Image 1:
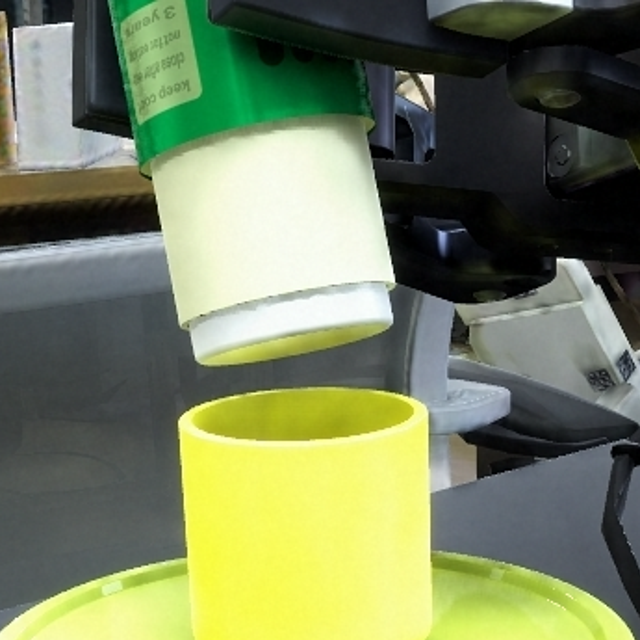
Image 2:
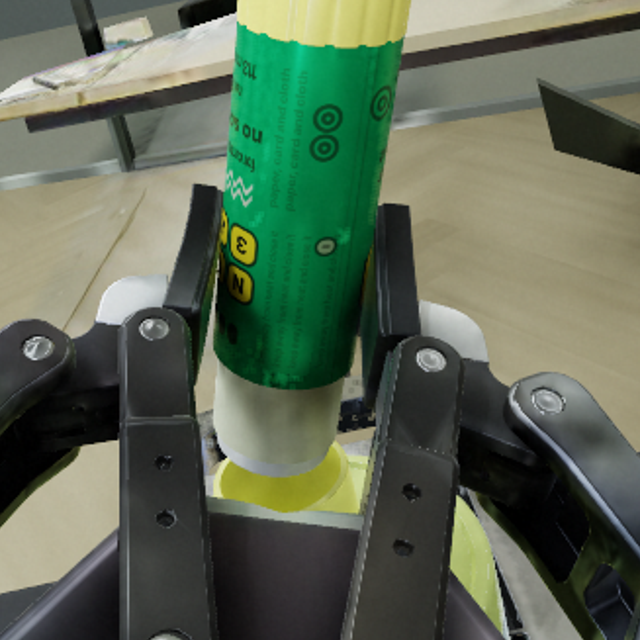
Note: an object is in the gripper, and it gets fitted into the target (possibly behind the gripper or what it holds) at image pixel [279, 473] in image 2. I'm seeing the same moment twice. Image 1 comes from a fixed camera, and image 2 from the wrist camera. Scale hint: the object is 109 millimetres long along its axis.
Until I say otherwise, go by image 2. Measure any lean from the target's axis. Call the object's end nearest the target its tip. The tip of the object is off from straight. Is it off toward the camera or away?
away
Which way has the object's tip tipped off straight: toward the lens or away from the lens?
Away from the lens, by 5.6°.
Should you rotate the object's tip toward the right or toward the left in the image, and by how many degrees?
Toward the right, 17.7°
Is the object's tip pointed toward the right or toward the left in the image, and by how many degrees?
Toward the left, 17.7°
